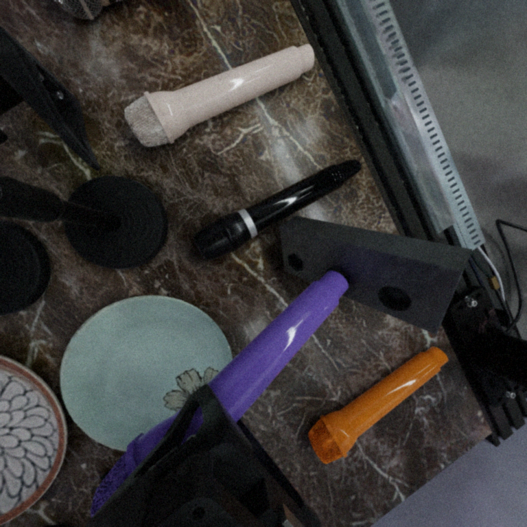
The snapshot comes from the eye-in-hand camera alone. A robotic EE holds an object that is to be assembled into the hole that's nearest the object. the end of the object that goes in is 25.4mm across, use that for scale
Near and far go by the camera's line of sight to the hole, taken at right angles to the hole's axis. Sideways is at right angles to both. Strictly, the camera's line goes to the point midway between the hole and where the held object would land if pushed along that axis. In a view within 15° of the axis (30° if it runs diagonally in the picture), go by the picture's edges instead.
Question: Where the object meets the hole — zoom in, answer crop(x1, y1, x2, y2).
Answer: crop(260, 210, 380, 330)
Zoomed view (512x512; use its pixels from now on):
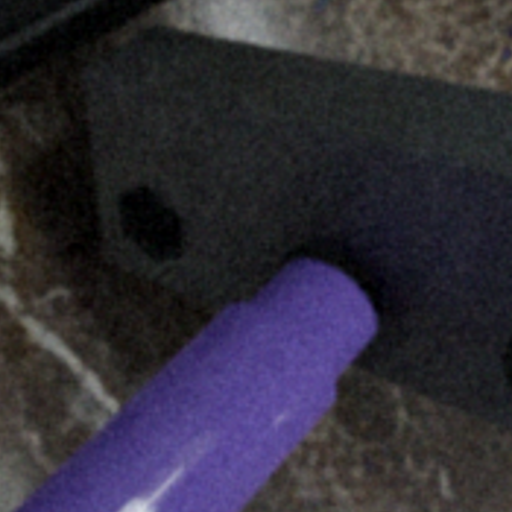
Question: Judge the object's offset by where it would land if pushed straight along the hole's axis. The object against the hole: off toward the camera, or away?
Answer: toward the camera
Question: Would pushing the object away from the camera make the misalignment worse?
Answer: No
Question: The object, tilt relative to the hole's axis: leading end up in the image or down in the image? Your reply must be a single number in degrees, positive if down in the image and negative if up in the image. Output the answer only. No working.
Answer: -1.3
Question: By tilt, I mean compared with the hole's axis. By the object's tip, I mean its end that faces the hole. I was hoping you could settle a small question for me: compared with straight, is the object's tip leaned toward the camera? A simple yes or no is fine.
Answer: Yes
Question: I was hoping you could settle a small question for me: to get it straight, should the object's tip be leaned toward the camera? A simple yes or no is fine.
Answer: No
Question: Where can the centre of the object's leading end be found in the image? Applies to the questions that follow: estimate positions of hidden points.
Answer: (330, 299)
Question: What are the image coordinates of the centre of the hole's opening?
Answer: (327, 289)
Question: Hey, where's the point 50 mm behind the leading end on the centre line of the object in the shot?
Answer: (193, 443)
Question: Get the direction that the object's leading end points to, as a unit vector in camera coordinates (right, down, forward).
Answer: [0.72, -0.59, 0.37]
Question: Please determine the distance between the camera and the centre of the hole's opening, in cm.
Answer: 23.7 cm
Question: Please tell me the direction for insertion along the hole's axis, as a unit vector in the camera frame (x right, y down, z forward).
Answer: [0.70, -0.48, 0.53]
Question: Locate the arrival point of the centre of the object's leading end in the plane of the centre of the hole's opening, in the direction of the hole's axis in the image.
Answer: (343, 286)
